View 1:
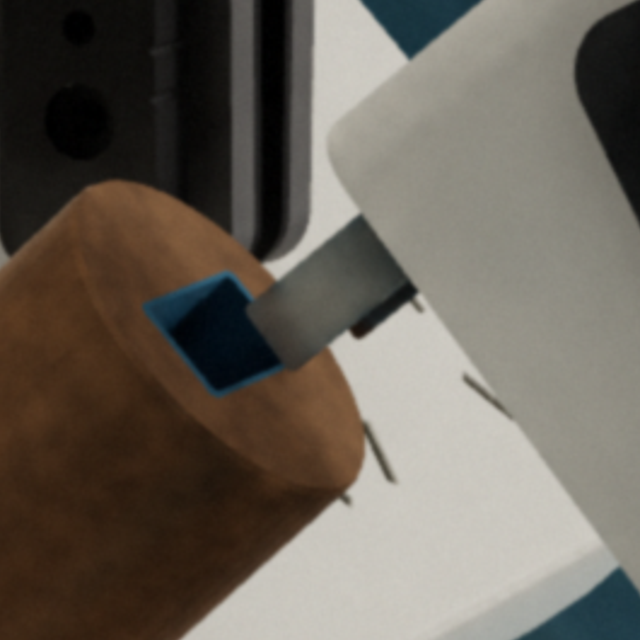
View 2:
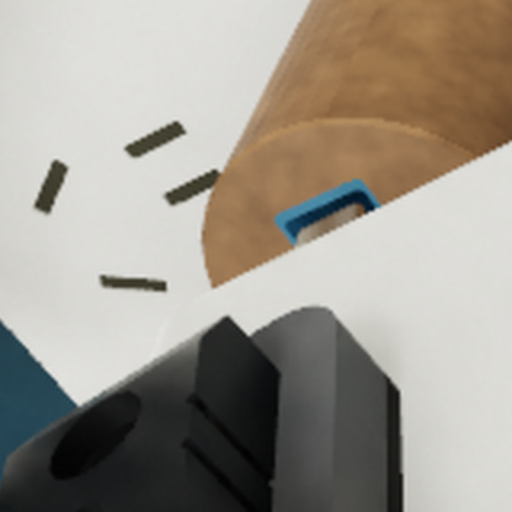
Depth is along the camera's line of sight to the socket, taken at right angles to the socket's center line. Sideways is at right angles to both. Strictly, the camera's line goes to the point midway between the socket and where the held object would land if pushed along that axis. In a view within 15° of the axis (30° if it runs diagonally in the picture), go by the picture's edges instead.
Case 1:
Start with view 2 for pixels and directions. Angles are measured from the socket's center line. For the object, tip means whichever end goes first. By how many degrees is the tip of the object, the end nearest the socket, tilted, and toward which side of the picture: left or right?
4° to the left
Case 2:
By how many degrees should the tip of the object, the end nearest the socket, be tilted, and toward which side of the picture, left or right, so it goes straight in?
4° to the right
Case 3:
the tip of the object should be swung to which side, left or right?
right
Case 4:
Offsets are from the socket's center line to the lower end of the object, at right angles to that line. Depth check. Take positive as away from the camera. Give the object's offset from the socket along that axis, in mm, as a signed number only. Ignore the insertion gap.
-4.1
